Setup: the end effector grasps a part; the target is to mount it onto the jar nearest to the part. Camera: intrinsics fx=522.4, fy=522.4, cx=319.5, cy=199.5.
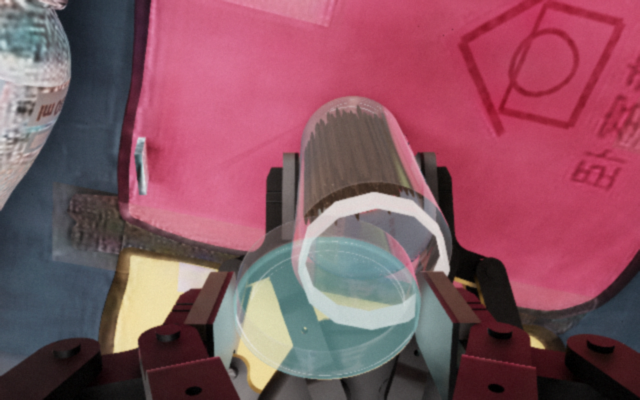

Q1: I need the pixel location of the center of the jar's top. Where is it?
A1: (374, 271)
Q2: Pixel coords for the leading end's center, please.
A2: (325, 289)
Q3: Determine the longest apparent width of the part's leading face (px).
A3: 178 px
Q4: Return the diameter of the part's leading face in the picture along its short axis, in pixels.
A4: 137 px
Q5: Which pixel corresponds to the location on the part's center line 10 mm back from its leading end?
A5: (326, 311)
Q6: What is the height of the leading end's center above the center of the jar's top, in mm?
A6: 7.7 mm
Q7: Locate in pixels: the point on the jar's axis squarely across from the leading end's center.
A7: (376, 285)
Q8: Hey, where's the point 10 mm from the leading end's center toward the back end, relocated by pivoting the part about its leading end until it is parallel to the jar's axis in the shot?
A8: (326, 309)
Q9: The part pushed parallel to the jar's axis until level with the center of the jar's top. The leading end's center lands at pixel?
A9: (325, 274)
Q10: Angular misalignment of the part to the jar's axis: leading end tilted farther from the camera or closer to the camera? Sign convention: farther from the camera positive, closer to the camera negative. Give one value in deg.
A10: -4
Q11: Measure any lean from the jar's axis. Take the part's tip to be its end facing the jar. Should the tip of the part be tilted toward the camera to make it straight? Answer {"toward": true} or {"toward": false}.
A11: {"toward": false}
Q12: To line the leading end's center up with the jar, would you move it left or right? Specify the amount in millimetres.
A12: Right, 15.6 mm
